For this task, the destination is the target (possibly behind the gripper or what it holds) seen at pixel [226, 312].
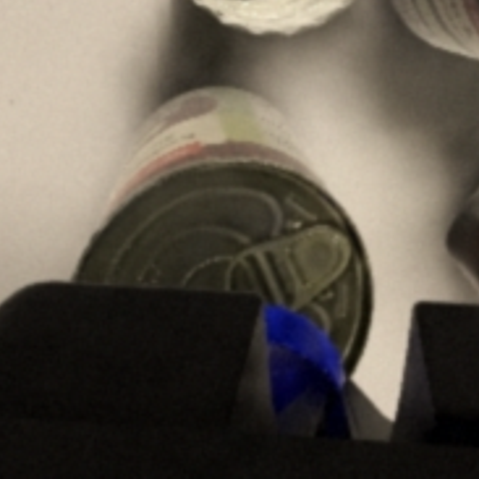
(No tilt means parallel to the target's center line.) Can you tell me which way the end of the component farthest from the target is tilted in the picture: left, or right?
Left
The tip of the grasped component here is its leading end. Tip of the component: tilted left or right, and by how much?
Right by 14.4°
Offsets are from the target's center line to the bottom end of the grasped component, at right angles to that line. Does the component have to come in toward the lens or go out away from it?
in
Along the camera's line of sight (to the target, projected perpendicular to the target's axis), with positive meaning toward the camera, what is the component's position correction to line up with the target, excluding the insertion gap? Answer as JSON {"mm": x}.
{"mm": 10.5}
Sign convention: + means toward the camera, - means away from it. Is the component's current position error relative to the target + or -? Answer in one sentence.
The error is -.
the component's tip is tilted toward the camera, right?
yes
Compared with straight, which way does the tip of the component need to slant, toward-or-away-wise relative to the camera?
Away from the camera
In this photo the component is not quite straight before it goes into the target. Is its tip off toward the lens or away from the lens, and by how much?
Toward the lens, 10.0°
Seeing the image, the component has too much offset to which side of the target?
The right
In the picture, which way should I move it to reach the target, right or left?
left
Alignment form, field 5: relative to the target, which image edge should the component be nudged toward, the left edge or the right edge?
Left edge
